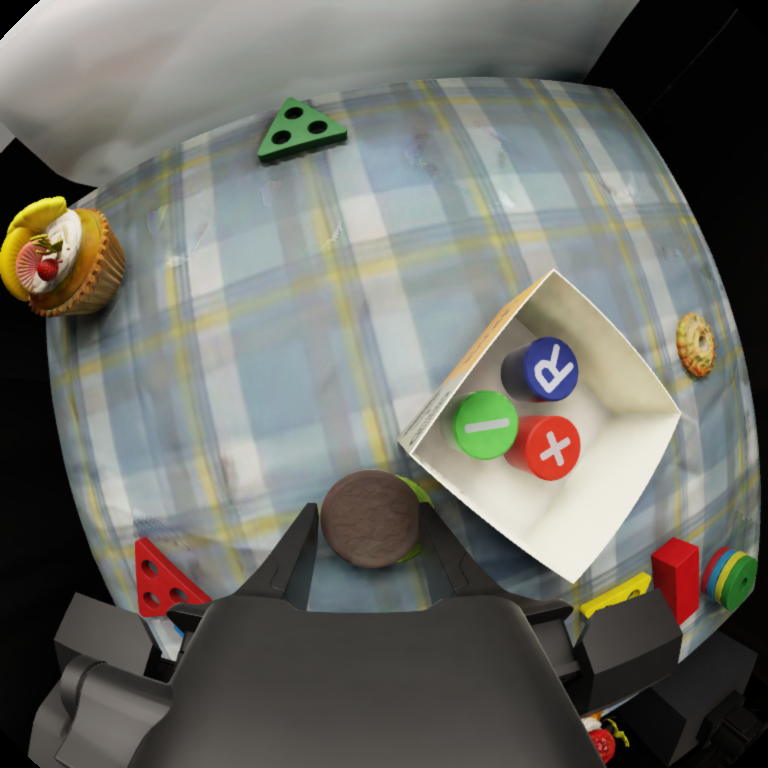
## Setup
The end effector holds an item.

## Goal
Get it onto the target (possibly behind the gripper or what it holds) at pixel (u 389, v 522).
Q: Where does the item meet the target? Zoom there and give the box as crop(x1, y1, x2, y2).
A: crop(220, 440, 470, 690)
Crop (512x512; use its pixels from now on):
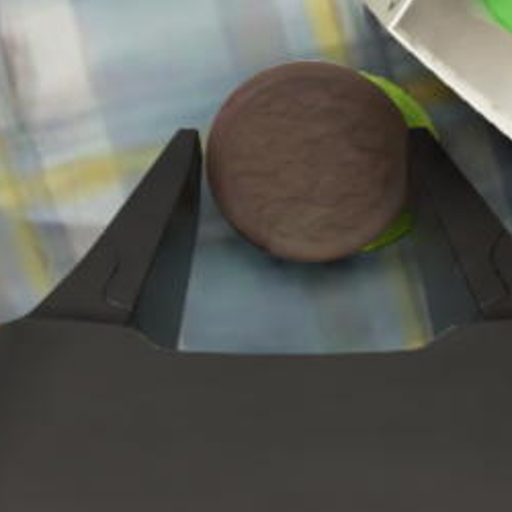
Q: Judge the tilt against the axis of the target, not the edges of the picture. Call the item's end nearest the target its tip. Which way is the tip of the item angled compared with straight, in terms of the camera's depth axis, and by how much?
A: Away from the camera, 8°
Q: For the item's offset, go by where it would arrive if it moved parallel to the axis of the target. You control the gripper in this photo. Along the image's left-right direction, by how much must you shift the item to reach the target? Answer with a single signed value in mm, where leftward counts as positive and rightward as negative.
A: -8 mm
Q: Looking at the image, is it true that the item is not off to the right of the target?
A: Yes
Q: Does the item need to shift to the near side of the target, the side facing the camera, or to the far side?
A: far
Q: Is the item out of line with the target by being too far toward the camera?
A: Yes
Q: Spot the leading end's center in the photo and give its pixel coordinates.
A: (310, 159)
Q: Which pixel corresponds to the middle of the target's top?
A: (347, 168)
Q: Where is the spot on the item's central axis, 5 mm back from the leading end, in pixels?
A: (310, 163)
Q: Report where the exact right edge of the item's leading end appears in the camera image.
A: (411, 148)
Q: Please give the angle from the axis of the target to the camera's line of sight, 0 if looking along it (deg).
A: 19
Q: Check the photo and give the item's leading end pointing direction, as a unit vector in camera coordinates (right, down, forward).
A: [-0.04, 0.20, 0.98]
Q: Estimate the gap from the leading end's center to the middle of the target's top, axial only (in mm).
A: 5
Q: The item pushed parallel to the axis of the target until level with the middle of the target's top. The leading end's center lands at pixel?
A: (310, 152)
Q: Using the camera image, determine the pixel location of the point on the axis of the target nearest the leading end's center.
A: (349, 176)
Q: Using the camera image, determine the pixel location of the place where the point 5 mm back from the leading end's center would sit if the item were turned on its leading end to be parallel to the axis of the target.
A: (310, 166)
